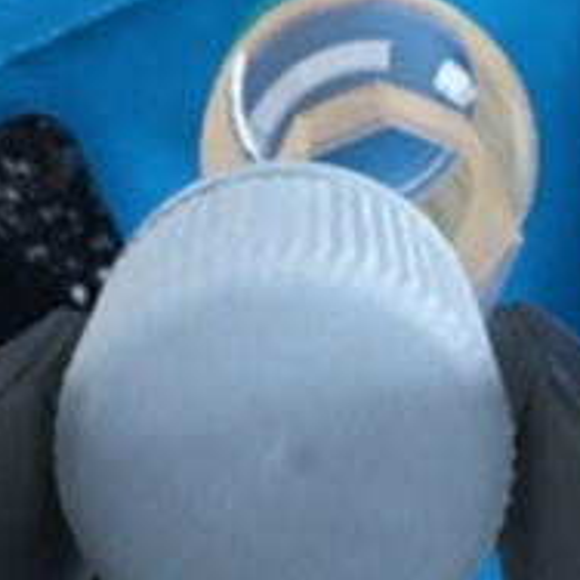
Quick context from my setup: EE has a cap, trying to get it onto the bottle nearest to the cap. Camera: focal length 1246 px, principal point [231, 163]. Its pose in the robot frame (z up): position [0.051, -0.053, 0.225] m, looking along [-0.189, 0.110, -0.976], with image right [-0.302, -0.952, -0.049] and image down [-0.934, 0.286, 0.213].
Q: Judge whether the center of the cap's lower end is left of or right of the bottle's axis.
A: left
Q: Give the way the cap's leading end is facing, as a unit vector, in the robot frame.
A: [0.02, -0.02, -1.00]
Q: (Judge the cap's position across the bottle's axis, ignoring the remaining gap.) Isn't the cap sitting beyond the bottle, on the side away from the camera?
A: Yes
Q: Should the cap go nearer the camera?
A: Yes
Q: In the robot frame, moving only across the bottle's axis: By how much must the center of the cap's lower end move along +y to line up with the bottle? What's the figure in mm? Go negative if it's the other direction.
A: -10.6
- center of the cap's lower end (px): [287, 342]
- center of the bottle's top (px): [390, 240]
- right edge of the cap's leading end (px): [477, 322]
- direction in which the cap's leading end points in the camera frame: [0.06, -0.24, 0.97]
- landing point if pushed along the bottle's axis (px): [288, 263]
